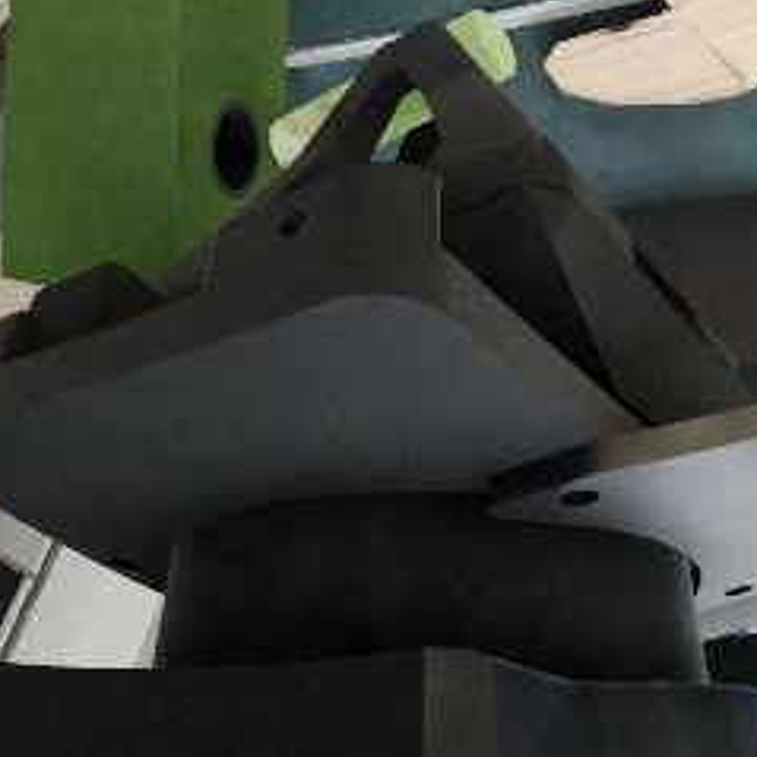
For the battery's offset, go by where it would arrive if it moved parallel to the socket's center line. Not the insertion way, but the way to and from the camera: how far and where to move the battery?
4.5 mm closer to the camera
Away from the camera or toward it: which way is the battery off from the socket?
away
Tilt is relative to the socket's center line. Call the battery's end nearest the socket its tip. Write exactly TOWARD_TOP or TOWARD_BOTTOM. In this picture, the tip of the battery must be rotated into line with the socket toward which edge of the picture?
TOWARD_TOP
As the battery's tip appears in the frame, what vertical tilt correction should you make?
Tip tilted up
